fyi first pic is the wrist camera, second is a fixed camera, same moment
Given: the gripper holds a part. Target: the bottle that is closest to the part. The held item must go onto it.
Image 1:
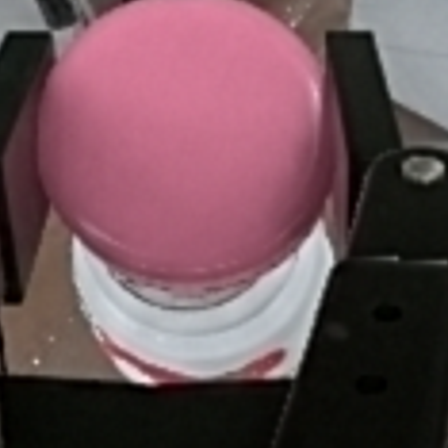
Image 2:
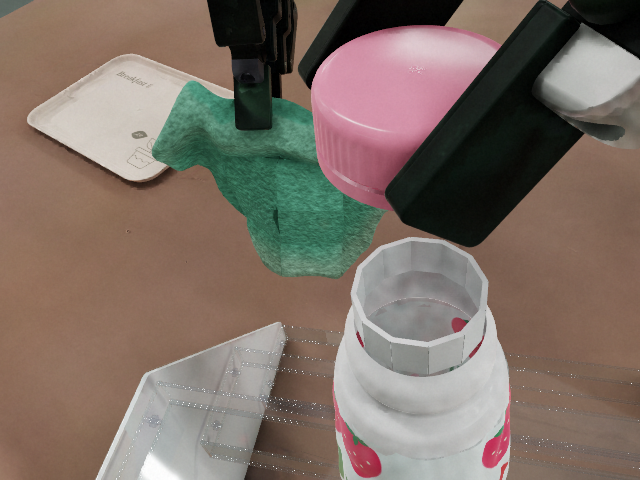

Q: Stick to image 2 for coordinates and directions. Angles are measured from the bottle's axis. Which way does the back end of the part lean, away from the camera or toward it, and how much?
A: Away from the camera, 1.5 degrees.
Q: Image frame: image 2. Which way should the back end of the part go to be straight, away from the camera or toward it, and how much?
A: Toward the camera, 1.5 degrees.
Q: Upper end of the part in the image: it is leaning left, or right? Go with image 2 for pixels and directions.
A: right
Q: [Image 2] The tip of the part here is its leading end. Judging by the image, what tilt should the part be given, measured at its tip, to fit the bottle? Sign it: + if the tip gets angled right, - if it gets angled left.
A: 2.0°
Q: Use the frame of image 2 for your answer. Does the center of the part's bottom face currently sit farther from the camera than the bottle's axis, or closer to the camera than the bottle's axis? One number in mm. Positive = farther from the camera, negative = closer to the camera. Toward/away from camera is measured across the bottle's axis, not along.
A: 5.1
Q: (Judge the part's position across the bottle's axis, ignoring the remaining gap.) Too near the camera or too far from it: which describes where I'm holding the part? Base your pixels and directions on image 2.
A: Too far from it.
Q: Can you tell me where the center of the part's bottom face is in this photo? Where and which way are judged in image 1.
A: (192, 155)
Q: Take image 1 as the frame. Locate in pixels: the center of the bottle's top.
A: (180, 205)
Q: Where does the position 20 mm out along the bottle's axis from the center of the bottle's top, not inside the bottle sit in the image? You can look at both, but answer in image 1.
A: (171, 179)
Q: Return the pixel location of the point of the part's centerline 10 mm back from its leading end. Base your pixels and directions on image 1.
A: (187, 139)
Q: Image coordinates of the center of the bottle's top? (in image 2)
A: (418, 287)
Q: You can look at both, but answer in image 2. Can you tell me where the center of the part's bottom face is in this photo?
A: (414, 143)
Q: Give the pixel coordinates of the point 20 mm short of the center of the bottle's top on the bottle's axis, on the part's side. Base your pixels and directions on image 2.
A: (418, 235)
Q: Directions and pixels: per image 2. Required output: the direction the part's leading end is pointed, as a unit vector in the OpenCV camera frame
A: [0.09, 0.68, 0.73]
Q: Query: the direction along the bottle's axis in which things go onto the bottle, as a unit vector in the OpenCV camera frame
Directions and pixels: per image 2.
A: [0.13, 0.66, 0.74]
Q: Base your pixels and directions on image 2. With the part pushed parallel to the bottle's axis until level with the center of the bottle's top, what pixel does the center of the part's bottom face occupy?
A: (416, 271)
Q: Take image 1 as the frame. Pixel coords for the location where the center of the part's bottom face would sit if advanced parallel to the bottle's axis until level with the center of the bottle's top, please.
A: (208, 214)
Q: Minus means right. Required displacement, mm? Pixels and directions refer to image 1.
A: 4.9 mm
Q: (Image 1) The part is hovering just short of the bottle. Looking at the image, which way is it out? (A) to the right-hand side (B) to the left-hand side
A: A
